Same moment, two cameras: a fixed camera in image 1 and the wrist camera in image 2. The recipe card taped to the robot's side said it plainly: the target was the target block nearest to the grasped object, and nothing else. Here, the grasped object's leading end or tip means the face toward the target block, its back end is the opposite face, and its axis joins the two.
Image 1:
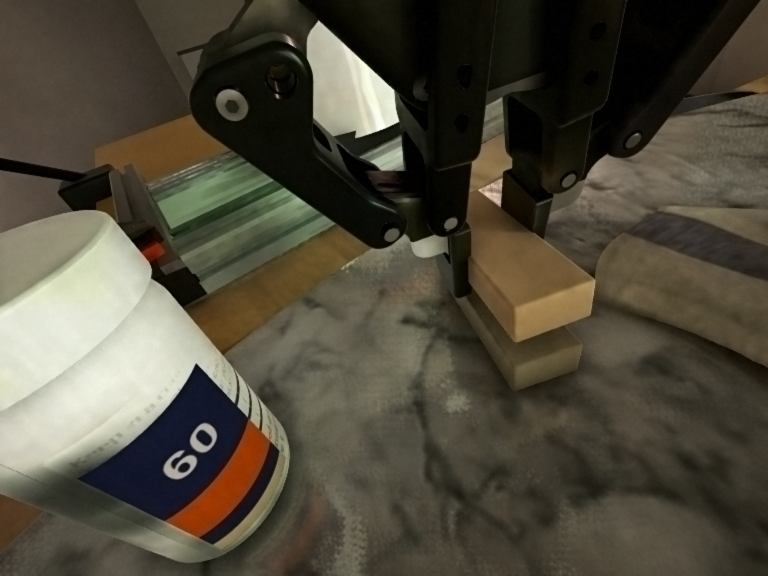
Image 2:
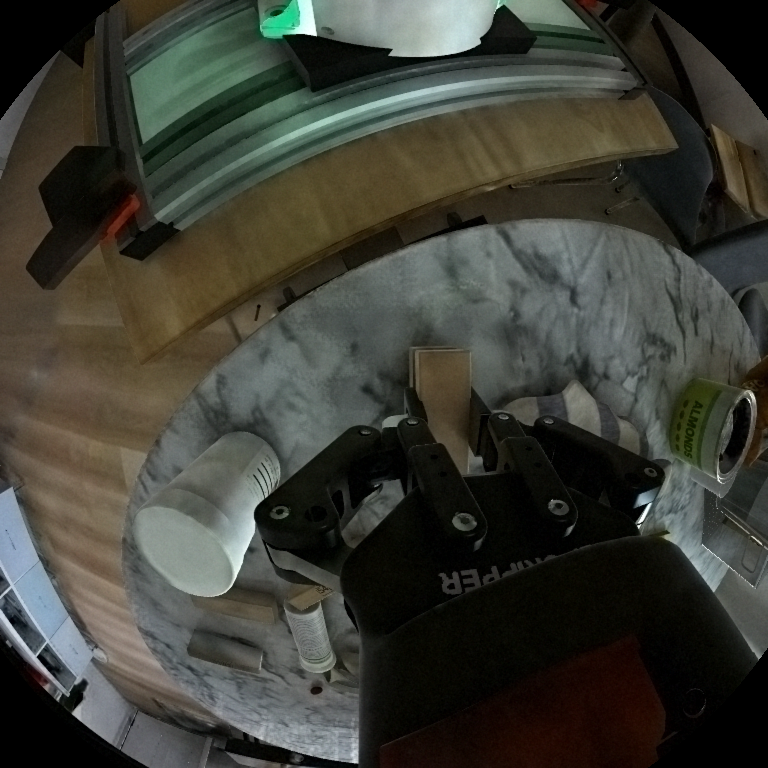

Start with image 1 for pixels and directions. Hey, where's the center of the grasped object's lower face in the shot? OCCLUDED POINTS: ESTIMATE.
(494, 266)
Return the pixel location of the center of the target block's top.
(495, 288)
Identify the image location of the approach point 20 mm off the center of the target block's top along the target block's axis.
(494, 249)
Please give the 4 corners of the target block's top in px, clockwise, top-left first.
(435, 251), (483, 235), (585, 344), (513, 369)
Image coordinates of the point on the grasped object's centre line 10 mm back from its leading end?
(492, 244)
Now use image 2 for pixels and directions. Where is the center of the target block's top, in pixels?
(435, 415)
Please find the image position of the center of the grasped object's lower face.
(439, 422)
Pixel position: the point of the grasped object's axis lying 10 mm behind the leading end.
(443, 428)
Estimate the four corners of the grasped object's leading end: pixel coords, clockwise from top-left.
(414, 350), (463, 349), (460, 485), (416, 489)
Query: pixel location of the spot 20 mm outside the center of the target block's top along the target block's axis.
(444, 426)
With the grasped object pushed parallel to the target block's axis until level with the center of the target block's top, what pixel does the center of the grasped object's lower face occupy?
(434, 416)
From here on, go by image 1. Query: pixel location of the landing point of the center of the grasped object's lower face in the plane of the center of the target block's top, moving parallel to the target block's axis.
(494, 289)
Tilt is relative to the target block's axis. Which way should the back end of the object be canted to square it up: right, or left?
It should be canted right.
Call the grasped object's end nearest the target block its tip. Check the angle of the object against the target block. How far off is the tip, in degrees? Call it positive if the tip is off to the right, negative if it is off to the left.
+2.9°
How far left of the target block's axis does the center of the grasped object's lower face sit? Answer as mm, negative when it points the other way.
0.3
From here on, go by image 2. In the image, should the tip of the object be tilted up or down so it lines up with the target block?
up
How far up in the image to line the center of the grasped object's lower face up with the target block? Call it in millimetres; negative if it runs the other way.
0.4
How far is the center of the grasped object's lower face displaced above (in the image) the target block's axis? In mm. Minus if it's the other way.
-0.4
